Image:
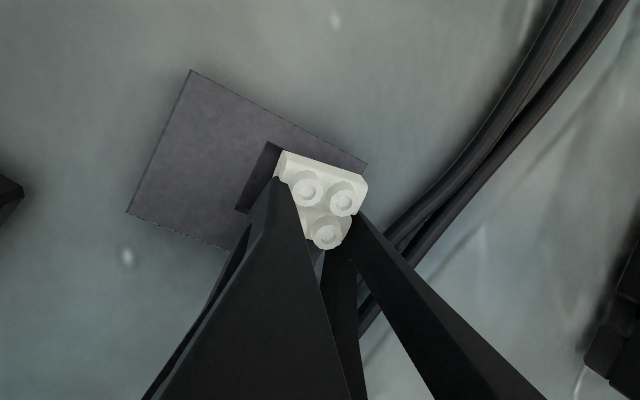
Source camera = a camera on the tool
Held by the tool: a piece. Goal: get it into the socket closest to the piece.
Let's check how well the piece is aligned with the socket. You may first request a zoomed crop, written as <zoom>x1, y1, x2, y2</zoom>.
<zoom>160, 50, 430, 320</zoom>
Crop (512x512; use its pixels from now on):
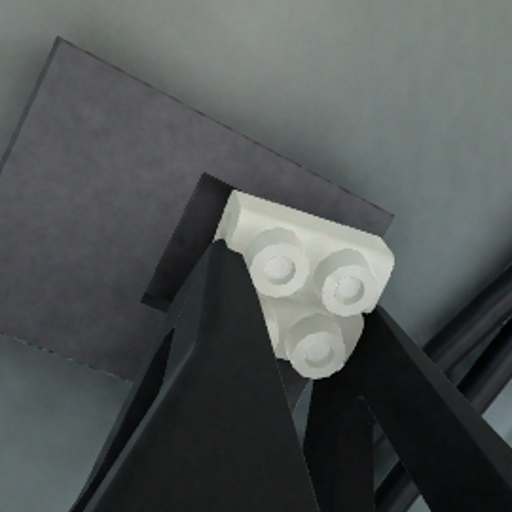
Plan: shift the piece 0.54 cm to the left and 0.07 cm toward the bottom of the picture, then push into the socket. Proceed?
Not yet. Tilt the piece's tail end 3° to the right and 13° toward the top of the picture, pivoting on its leading end. Twist it 8° clockwise, as seen from its tail end. Then make that move, and slide it straight in.
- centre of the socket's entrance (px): (244, 270)
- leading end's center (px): (282, 269)
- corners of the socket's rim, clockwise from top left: (203, 171), (342, 241), (281, 361), (140, 302)
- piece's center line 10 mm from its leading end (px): (294, 299)
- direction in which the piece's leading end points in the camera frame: [-0.19, -0.45, 0.87]
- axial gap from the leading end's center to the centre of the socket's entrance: 0.34 cm
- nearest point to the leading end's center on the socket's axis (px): (247, 275)
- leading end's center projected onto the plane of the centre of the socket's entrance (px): (277, 264)
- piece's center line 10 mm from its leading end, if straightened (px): (298, 284)
